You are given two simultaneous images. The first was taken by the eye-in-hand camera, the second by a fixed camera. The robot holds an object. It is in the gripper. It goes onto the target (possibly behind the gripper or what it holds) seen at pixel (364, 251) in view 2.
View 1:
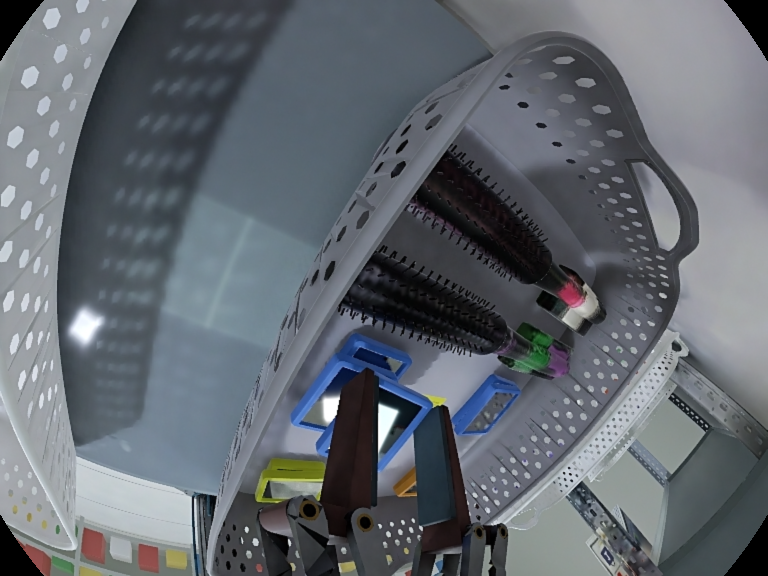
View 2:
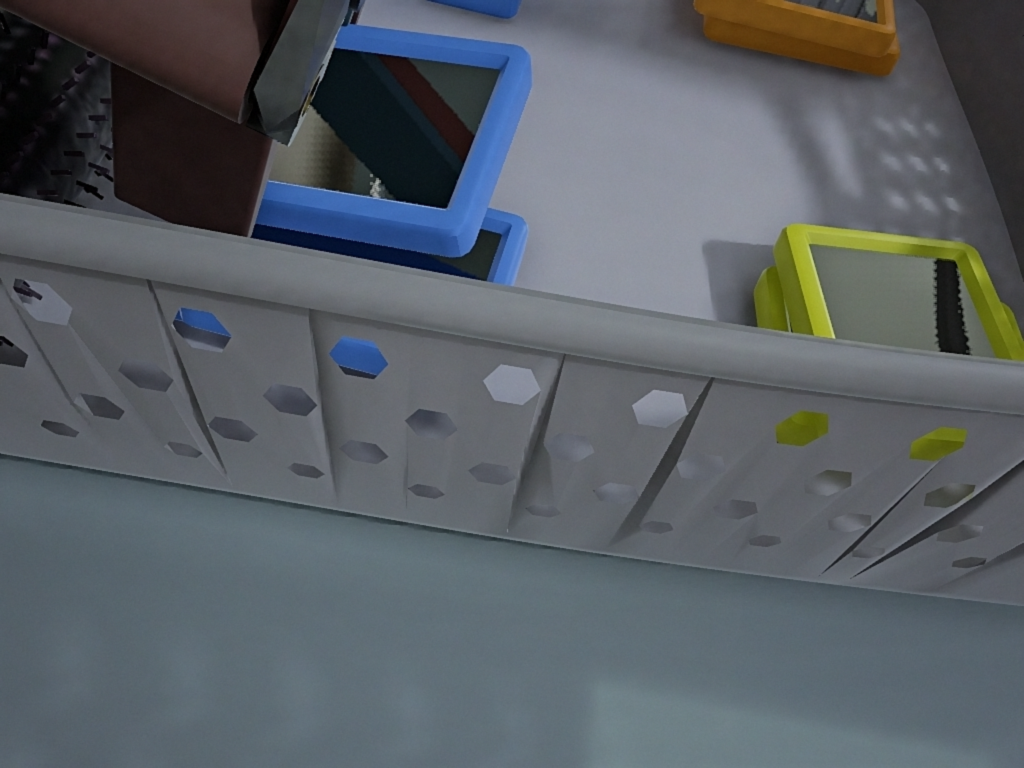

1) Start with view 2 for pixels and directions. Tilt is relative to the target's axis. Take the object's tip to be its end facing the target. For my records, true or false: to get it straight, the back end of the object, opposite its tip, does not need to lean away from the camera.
False
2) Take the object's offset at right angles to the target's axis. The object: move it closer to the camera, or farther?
Closer
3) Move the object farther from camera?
No
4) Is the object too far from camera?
Yes
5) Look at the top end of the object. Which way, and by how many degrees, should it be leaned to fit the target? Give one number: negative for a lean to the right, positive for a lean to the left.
-13°
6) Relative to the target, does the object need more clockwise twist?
No.
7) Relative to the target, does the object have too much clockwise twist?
Yes.
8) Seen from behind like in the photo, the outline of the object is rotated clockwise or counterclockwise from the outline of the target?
clockwise
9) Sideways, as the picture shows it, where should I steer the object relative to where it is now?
Further right
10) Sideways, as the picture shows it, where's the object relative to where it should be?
Too far left
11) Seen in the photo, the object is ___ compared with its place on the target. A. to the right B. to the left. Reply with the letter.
B
